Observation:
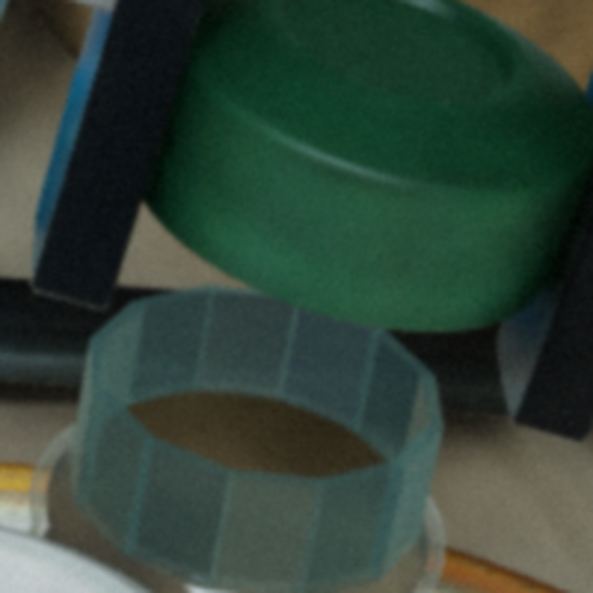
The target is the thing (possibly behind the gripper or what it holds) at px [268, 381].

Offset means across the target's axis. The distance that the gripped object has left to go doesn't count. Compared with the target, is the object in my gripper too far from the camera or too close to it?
It's too close to the camera.

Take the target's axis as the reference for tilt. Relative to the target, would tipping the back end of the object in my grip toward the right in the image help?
No

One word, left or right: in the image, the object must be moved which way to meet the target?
left

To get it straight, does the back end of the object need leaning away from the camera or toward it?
Toward the camera

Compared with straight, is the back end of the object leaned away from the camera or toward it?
Away from the camera
